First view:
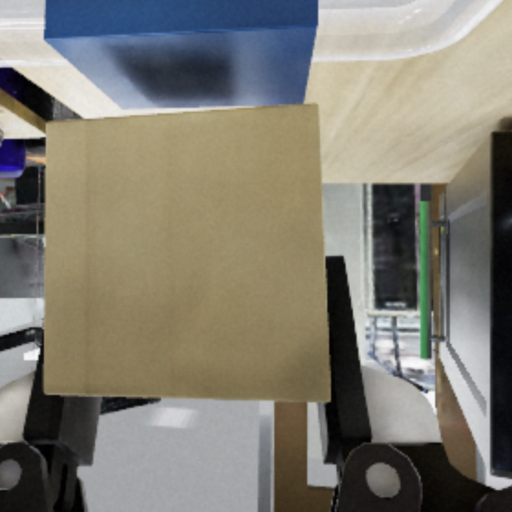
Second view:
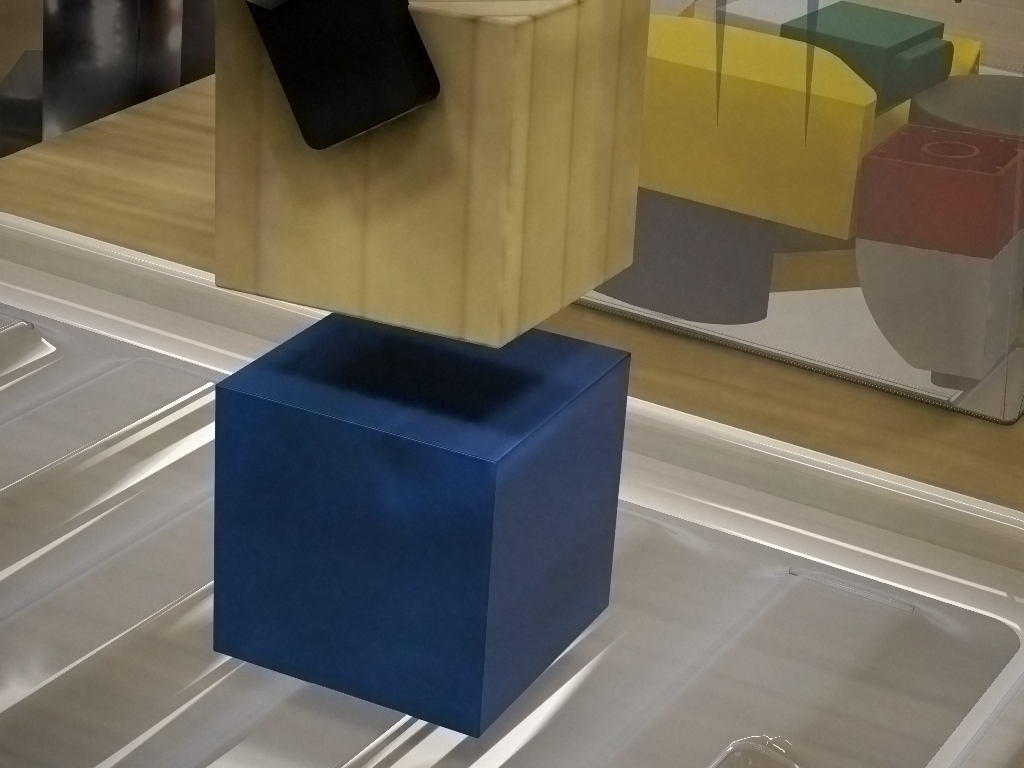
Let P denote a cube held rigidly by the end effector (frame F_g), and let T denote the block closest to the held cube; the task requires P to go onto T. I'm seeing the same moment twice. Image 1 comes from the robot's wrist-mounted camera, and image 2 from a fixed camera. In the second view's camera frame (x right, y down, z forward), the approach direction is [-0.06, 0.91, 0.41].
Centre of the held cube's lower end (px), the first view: (196, 144)
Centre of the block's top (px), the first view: (195, 78)
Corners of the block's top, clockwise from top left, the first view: (40, 39), (319, 25), (304, 105), (121, 110)
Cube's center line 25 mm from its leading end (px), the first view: (199, 253)
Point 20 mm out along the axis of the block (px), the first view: (193, 163)
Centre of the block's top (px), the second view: (429, 367)
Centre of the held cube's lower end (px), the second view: (429, 276)
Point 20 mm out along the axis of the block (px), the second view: (434, 256)
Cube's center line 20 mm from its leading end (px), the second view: (433, 160)
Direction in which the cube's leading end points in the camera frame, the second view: [-0.05, 0.93, 0.36]
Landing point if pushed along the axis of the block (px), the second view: (424, 363)
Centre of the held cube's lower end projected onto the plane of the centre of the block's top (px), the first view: (198, 76)

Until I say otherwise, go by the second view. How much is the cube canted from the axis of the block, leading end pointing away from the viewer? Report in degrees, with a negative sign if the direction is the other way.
-3

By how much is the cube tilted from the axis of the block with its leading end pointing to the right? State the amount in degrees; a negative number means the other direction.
1

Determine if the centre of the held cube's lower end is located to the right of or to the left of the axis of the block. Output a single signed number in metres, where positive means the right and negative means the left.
-0.0008

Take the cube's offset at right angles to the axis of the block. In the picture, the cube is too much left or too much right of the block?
Too much left

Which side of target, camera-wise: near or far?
Far.

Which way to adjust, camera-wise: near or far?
Near.

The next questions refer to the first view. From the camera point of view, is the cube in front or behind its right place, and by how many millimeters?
In front, 1.4 mm

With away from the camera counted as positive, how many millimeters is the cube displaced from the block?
-1.4 mm

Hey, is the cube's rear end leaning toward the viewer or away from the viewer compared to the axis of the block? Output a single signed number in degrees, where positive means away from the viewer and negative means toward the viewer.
-3

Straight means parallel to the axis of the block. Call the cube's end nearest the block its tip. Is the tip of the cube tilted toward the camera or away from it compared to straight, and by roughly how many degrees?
Away from the camera, 3°
